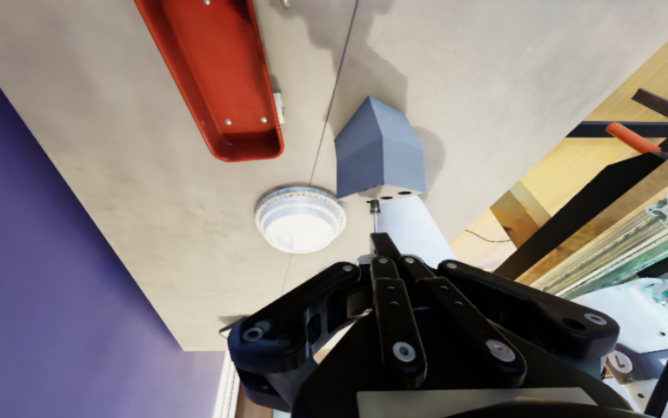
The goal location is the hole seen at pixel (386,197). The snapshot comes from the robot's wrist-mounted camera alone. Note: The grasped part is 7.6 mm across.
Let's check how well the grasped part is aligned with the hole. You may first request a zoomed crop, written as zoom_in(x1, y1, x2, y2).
zoom_in(320, 170, 420, 270)
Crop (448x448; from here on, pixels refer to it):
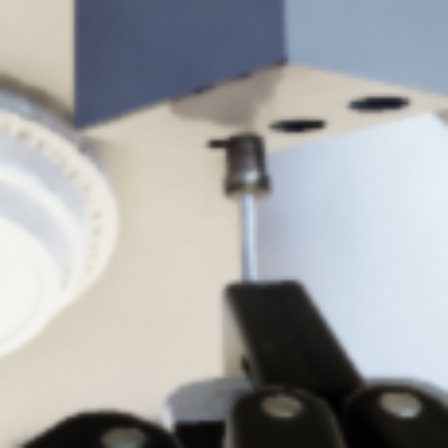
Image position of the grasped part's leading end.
[244, 141]
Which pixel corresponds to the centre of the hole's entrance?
[297, 125]
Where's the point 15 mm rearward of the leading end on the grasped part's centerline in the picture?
[249, 229]
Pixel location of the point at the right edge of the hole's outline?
[327, 124]
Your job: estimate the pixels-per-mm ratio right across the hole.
6.2
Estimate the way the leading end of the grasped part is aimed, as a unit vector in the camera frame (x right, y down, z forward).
[0.00, -0.94, 0.34]
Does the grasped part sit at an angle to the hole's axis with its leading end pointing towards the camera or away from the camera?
away
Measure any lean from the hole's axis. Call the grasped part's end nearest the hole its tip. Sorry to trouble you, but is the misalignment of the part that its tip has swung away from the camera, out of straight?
Yes
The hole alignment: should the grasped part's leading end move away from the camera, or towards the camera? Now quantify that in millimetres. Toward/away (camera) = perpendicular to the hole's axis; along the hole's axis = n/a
Hard to tell from this view: somewhere between 0 mm and 12 mm away. I'd look again from closer, or from another side.
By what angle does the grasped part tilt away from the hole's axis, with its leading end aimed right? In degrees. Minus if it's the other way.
-2
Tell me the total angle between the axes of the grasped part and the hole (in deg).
10
